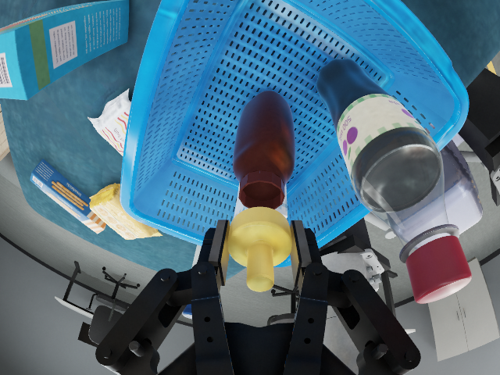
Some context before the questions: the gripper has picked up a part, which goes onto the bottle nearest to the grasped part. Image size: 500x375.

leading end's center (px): (259, 231)
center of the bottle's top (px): (261, 197)
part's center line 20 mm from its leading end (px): (260, 252)
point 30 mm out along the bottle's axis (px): (259, 230)
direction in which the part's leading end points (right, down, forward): [0.02, -0.49, 0.87]
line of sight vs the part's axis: 40°
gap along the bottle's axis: 2.96 cm
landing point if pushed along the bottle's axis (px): (261, 198)
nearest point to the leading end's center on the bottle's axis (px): (259, 230)
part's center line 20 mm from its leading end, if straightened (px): (257, 257)
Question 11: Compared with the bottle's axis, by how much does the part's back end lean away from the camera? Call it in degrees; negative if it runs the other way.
-16
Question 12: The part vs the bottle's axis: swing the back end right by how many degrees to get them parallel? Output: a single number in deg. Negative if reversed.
-3
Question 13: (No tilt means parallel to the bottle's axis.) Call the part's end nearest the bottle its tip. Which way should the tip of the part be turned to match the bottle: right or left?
Right
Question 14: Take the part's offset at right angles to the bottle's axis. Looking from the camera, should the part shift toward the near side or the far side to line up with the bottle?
Near side
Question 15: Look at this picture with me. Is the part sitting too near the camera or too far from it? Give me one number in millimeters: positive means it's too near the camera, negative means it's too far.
-1.7 mm
